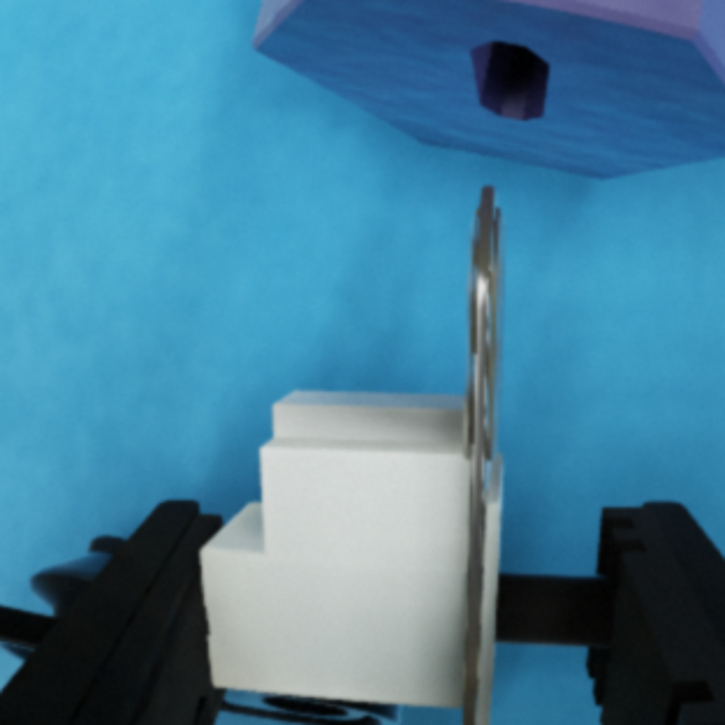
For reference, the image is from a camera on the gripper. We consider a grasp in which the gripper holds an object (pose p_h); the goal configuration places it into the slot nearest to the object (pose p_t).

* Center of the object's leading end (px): (489, 187)
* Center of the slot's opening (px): (510, 86)
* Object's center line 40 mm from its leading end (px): (474, 688)
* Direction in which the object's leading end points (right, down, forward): [0.01, -0.97, -0.24]
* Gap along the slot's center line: 0.0078 m
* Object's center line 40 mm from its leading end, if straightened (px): (383, 692)
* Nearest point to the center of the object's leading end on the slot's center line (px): (489, 186)
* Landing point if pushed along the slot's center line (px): (510, 87)

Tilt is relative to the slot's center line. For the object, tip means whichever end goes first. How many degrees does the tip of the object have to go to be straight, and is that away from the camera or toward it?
3.6°, away from the camera

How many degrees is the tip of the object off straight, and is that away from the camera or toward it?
3.6°, toward the camera

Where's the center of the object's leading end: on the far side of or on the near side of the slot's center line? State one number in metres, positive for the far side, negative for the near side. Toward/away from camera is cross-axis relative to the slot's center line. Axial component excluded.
0.0003

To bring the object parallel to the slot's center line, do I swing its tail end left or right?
Left
